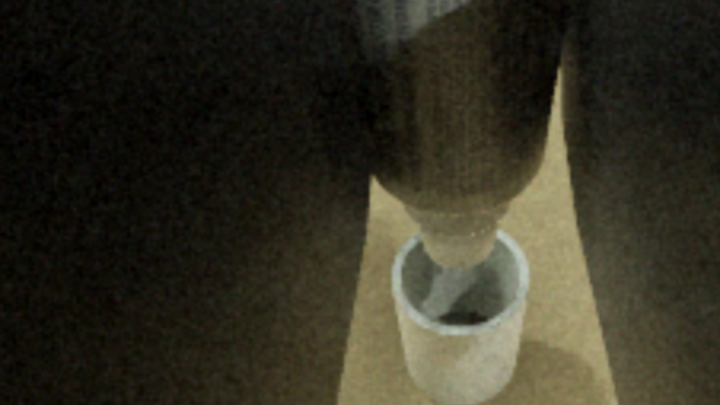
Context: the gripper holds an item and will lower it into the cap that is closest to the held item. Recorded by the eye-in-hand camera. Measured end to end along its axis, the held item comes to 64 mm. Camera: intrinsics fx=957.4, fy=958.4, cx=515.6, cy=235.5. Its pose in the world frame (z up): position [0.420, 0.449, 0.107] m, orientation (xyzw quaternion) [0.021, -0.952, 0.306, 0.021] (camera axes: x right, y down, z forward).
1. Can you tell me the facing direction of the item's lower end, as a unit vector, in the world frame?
[-0.01, -0.03, -1.00]

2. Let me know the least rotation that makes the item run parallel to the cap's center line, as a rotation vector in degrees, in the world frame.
[2, -1, 0]

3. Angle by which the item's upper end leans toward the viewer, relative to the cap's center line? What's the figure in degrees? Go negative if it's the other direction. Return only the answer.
1

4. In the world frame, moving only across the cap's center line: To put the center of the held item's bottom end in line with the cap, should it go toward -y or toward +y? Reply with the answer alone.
-y

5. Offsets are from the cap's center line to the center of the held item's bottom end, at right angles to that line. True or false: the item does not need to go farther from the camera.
False

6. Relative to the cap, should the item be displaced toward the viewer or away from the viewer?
Away from the viewer
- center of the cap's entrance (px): [461, 274]
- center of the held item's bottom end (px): [458, 243]
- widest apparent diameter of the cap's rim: 118 px
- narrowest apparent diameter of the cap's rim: 98 px
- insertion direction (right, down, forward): [-0.05, 0.58, 0.81]
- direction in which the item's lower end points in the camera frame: [-0.04, 0.56, 0.83]
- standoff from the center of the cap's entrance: 8 mm
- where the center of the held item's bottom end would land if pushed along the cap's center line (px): [458, 289]
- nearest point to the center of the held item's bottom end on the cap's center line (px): [461, 229]
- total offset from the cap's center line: 2 mm
